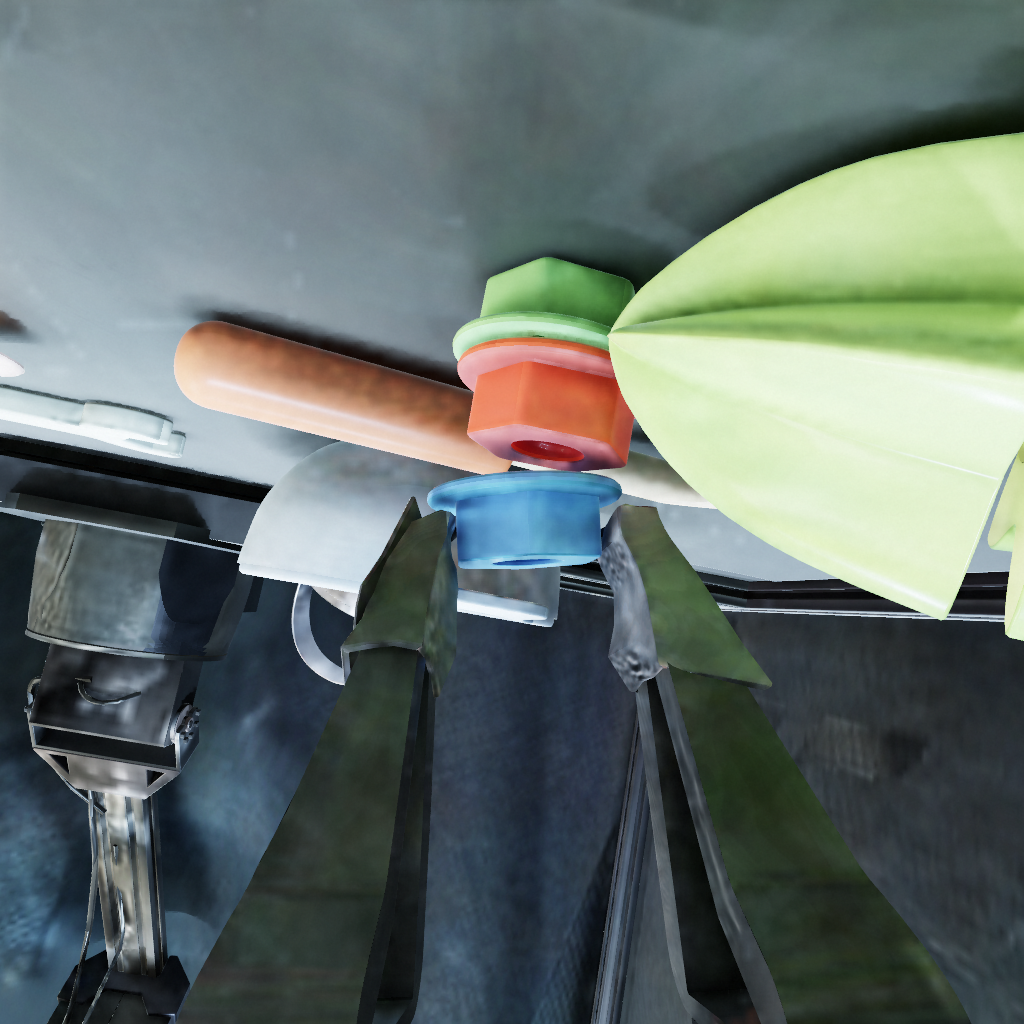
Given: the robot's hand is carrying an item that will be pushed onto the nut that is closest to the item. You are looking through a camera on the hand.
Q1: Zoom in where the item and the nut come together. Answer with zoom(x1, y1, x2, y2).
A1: zoom(400, 300, 760, 660)
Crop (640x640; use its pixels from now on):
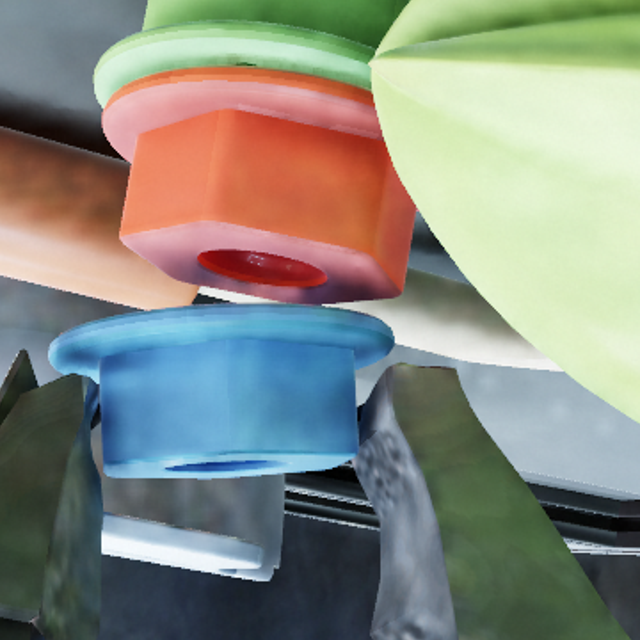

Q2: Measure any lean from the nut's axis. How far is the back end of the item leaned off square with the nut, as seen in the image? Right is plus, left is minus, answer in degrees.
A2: 12°

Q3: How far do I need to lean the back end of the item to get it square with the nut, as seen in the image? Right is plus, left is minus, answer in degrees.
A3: -12°

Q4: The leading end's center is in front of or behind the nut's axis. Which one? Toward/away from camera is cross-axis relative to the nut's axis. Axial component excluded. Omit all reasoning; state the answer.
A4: Behind

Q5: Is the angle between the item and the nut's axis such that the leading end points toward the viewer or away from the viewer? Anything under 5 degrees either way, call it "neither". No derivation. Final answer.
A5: neither

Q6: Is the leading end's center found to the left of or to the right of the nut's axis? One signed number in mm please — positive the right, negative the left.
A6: -2.9

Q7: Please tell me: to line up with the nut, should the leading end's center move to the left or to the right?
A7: Right
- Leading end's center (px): (220, 338)
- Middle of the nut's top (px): (262, 270)
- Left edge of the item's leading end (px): (48, 344)
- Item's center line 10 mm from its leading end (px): (224, 436)
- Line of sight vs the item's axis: 79 degrees
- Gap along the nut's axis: 5.2 mm
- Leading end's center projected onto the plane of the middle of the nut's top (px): (229, 288)
